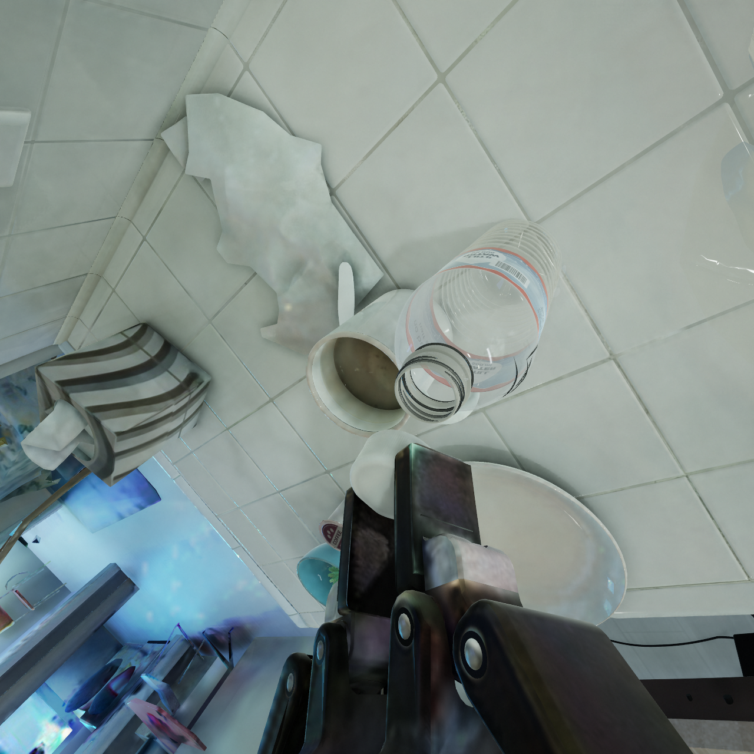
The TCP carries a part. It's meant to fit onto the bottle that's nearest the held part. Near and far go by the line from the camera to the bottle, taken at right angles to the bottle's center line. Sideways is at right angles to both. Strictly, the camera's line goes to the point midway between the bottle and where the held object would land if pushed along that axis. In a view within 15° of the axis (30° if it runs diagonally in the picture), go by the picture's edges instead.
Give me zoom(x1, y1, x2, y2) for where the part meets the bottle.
zoom(290, 310, 520, 540)
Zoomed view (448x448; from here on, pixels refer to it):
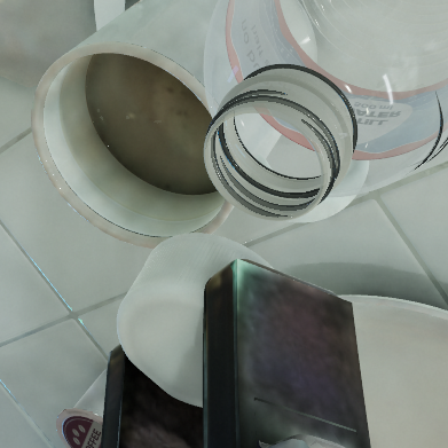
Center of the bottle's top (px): (262, 167)
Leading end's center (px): (218, 296)
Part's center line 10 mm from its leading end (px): (195, 339)
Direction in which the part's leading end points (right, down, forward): [0.39, -0.51, 0.77]
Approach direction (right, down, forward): [0.43, -0.46, 0.78]
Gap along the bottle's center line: 26.1 mm
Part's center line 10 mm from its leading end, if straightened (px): (193, 336)
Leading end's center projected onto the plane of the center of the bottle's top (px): (271, 209)
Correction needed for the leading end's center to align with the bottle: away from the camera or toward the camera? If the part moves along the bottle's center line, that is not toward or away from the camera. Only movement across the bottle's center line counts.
Toward
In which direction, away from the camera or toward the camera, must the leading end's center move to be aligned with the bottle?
Toward
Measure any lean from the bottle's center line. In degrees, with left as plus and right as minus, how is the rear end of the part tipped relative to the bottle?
-3°
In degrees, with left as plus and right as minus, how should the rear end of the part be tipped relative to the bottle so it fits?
+3°
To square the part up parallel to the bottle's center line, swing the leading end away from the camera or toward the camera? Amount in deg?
Away, 1°
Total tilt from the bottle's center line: 4°
